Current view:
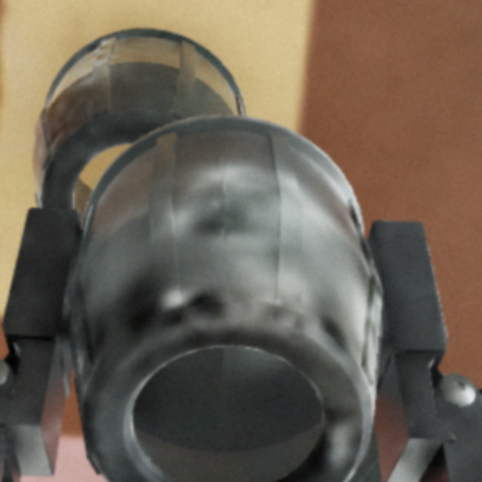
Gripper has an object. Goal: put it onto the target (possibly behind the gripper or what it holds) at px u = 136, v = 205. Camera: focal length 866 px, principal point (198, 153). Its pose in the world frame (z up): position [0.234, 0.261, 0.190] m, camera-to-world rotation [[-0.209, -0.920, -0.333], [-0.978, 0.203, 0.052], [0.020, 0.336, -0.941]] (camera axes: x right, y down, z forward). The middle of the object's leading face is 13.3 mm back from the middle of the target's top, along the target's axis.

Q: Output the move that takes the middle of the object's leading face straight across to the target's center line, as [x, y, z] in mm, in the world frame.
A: [4.6, 14.3, 0.0]
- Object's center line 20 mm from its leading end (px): (223, 311)
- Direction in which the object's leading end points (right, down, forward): [0.01, -0.38, 0.92]

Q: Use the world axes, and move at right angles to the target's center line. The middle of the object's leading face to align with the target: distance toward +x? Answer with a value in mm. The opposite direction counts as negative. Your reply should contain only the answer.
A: 4.6

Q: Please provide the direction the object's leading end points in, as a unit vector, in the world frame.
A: [0.04, -0.04, -1.00]

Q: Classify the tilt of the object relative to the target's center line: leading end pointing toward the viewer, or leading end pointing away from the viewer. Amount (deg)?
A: Toward, 3°

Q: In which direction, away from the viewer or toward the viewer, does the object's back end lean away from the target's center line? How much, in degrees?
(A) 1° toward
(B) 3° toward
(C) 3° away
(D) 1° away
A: C
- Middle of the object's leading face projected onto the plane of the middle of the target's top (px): (218, 212)

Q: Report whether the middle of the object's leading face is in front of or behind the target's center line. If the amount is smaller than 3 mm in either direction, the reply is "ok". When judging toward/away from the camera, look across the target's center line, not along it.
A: ok

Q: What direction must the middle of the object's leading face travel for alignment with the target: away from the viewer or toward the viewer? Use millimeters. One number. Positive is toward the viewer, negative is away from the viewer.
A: 1.3
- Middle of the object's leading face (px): (221, 244)
